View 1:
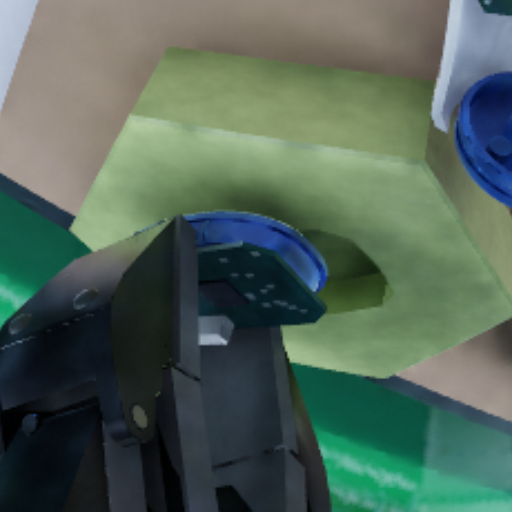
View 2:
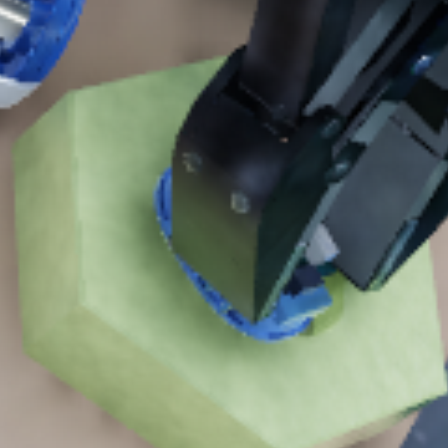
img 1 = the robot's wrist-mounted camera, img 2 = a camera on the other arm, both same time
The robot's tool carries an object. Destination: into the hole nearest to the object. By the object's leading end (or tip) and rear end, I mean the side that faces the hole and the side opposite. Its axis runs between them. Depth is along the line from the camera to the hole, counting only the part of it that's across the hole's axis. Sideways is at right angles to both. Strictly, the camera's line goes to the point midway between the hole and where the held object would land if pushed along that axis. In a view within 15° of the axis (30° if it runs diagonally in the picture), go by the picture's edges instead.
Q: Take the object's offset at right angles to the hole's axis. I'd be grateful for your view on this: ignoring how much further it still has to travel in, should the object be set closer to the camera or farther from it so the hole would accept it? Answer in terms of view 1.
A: farther
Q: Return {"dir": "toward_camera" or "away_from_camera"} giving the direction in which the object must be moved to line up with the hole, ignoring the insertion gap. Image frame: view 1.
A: {"dir": "away_from_camera"}
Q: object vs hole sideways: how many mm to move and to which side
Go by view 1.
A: 14 mm, right
